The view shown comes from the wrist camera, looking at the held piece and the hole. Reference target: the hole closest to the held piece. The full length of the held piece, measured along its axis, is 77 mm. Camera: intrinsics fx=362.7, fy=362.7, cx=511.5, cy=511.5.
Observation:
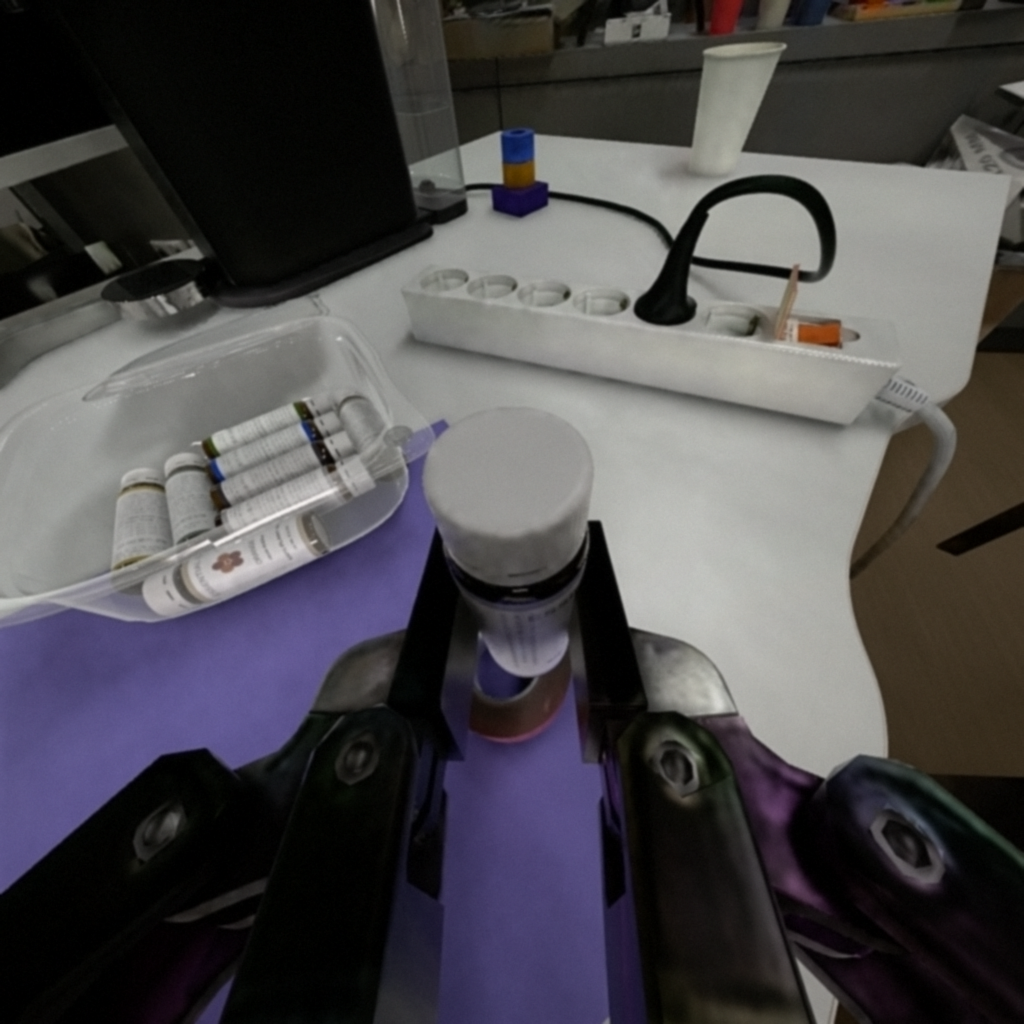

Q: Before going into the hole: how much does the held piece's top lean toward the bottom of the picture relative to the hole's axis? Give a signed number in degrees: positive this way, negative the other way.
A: 0.2
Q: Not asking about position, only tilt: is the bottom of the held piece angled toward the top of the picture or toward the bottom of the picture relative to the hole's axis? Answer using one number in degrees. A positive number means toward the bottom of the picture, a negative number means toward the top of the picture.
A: -0.2
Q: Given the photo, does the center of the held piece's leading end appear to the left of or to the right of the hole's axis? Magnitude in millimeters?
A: right, 10 mm
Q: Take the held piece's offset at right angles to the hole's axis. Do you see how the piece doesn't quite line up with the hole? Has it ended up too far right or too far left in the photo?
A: It's ended up too far right.
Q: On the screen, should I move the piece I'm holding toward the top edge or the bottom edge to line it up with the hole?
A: top
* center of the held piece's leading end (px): (527, 636)
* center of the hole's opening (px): (503, 658)
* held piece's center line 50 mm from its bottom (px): (518, 560)
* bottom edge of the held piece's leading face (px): (528, 679)
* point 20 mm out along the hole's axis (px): (498, 644)
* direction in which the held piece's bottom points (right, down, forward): [0.07, 0.56, 0.82]
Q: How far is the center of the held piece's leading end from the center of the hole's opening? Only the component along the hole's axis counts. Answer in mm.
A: Hard to tell when looking along the axis: about 20 to 36 mm. A look from the side would help.
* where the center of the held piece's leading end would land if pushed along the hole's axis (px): (530, 661)
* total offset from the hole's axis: 10 mm
